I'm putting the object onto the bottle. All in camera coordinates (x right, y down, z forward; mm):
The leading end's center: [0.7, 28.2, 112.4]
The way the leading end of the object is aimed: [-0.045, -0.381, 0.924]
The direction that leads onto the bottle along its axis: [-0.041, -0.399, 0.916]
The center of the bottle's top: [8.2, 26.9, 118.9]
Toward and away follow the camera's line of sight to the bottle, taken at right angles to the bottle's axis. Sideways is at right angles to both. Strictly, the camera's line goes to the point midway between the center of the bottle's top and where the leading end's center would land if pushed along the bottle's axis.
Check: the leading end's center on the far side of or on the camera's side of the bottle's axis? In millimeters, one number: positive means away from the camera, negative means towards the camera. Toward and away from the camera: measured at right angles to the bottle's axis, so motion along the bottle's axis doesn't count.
-2
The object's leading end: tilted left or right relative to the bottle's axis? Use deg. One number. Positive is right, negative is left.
0
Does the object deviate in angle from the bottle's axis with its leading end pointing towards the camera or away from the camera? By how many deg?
1 deg away
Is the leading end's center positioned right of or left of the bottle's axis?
left
